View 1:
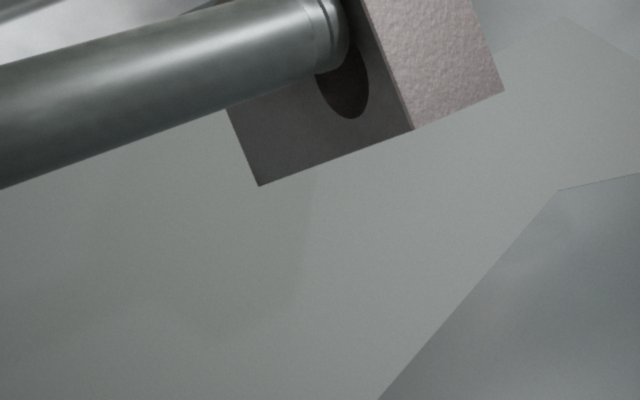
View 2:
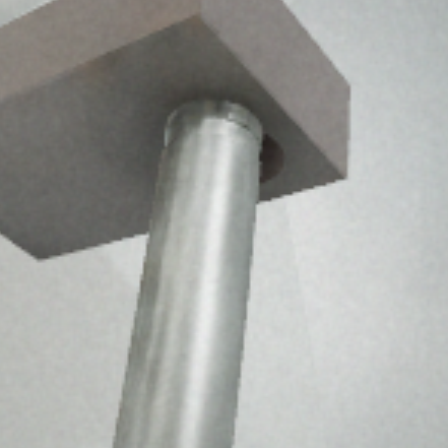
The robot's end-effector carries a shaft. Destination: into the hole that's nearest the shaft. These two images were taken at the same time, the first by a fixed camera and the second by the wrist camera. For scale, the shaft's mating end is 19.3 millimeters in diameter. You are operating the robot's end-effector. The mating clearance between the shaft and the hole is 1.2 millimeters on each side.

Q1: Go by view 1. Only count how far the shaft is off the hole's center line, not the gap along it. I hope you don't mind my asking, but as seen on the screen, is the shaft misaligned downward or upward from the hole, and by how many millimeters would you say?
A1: Upward, 10.7 mm
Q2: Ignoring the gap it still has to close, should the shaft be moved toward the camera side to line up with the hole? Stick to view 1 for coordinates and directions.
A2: No
